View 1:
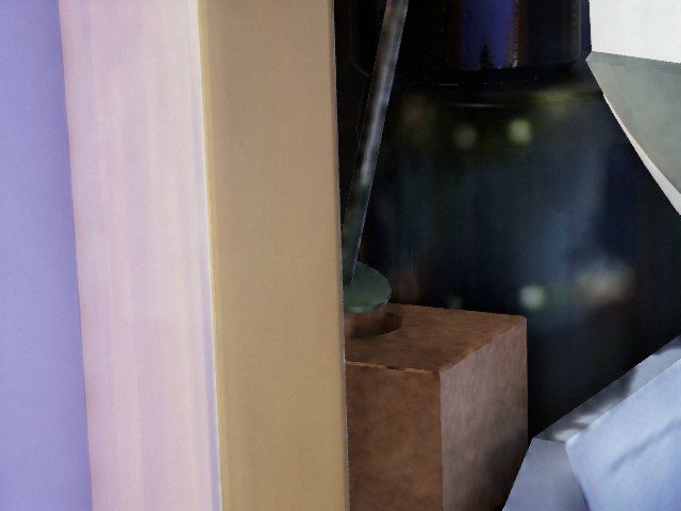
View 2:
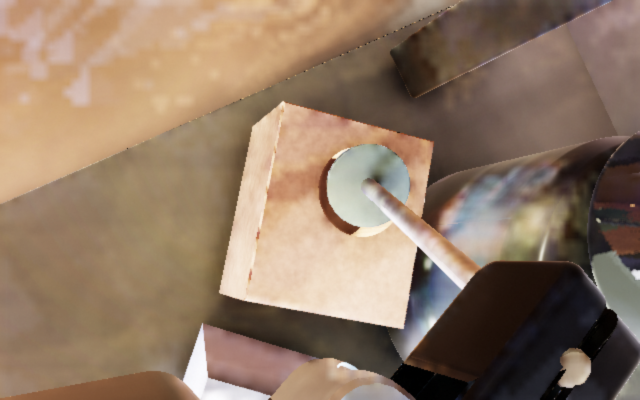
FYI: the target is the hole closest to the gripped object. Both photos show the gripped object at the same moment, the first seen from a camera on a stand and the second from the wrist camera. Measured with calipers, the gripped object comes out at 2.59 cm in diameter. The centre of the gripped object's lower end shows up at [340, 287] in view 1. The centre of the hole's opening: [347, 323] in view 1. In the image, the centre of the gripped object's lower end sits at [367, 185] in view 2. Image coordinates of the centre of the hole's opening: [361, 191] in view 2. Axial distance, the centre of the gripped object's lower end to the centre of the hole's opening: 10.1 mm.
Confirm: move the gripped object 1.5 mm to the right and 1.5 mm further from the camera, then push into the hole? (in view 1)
Not yet. Swing the gripped object's tail end 12° to the left and 15° further from the camera, pivoting on its leading end. Then make that move, and slide it straight in.
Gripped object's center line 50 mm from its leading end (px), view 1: [376, 113]
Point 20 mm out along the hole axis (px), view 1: [345, 248]
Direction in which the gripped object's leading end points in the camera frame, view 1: [-0.17, 0.87, 0.47]
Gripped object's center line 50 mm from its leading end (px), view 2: [407, 221]
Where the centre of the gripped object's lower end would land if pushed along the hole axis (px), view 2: [355, 188]
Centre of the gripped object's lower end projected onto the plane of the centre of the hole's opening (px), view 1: [342, 325]
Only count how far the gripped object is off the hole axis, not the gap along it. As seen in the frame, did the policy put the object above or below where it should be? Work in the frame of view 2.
Above
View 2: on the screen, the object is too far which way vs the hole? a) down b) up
b
